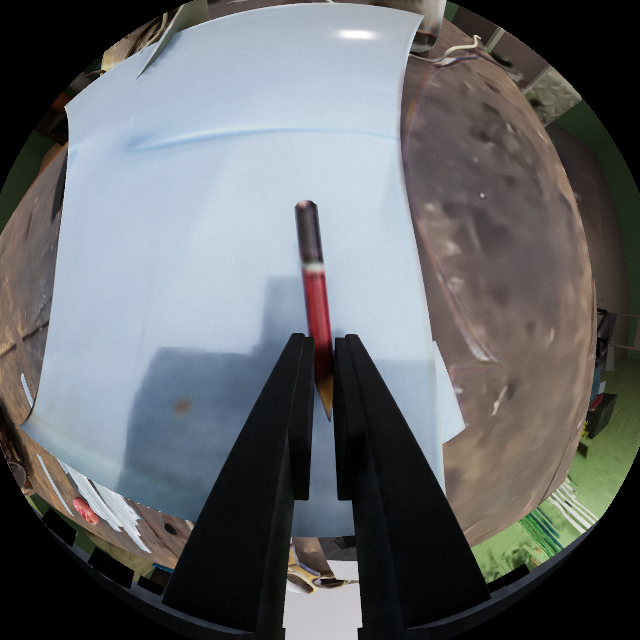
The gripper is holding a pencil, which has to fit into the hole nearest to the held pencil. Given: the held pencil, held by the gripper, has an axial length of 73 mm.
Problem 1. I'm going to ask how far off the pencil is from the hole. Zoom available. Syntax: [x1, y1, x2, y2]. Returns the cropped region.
[180, 270, 480, 570]
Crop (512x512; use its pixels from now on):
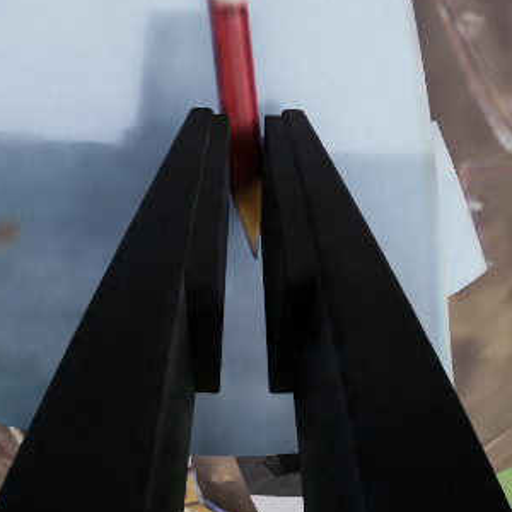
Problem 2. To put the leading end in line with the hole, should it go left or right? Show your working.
Leading end at (255, 258), hole at (287, 459)
Gap along the axis ≈ 78.2 mm
Pushed straight in, it lands at (307, 462)
Its miss has a component of 18.9 px right
Scale that way ≈ 3.36 px/mm
Offset = 18.9 / 3.36 = 5.6 mm
=> left
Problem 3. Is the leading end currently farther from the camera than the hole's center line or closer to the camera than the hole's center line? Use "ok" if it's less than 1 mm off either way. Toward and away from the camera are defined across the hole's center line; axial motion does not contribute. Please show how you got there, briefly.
Leading end at (255, 258), hole at (287, 459)
Gap along the axis ≈ 78.2 mm
Pushed straight in, it lands at (307, 462)
Its miss has a component of 7.8 px closer to the camera
Scale that way ≈ 2.44 px/mm
Offset = 7.8 / 2.44 = 3.2 mm
=> closer
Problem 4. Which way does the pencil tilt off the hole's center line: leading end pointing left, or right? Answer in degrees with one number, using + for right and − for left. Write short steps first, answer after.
Leading end at (255, 258)
30 mm back along its center line: (239, 113)
If it were straight, that would be at (222, 115)
The difference has a component of 16.9 px right
At about 5.47 px/mm, that's 16.9 / 5.47 = 3.1 mm
Its tail end leans asin(3.1 / 30) = 6° that way, so its leading end points left
=> -6
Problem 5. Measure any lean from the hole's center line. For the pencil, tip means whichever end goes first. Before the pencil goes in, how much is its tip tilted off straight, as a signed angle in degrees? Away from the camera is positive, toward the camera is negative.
+2°
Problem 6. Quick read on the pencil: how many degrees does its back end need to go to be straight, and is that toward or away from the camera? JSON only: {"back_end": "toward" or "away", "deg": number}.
{"back_end": "away", "deg": 2}
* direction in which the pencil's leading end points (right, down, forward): [0.11, 0.99, 0.10]
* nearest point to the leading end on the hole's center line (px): (227, 258)
